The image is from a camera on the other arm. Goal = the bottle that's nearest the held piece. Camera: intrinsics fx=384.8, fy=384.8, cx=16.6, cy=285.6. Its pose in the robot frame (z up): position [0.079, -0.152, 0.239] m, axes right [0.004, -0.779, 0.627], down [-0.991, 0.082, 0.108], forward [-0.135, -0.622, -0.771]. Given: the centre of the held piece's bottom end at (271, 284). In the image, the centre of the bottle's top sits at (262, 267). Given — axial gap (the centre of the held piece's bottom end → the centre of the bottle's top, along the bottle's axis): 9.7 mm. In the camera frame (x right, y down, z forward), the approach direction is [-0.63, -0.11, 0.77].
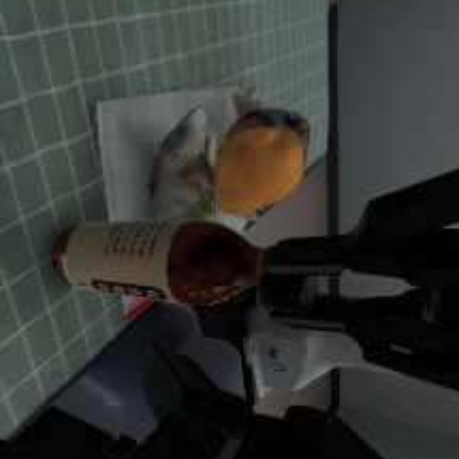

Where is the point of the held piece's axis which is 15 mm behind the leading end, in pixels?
(299, 286)
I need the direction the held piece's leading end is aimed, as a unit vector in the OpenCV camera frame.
[-0.60, -0.12, 0.79]
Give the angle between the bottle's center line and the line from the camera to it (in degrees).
71
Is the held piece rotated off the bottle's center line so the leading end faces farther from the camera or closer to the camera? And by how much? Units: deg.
2 degrees farther
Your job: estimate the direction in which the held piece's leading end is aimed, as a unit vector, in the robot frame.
[0.01, -0.03, -1.00]
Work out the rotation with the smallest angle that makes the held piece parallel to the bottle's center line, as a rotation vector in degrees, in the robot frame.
[2, 1, 0]
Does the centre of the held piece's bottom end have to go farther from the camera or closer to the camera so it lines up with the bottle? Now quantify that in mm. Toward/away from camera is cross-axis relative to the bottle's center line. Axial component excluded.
Hard to tell from this view: probably between 8.0 mm farther and 25.0 mm farther. I'd look again from closer, or from another side.
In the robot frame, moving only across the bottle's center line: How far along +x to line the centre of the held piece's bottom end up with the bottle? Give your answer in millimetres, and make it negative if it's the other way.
9.4
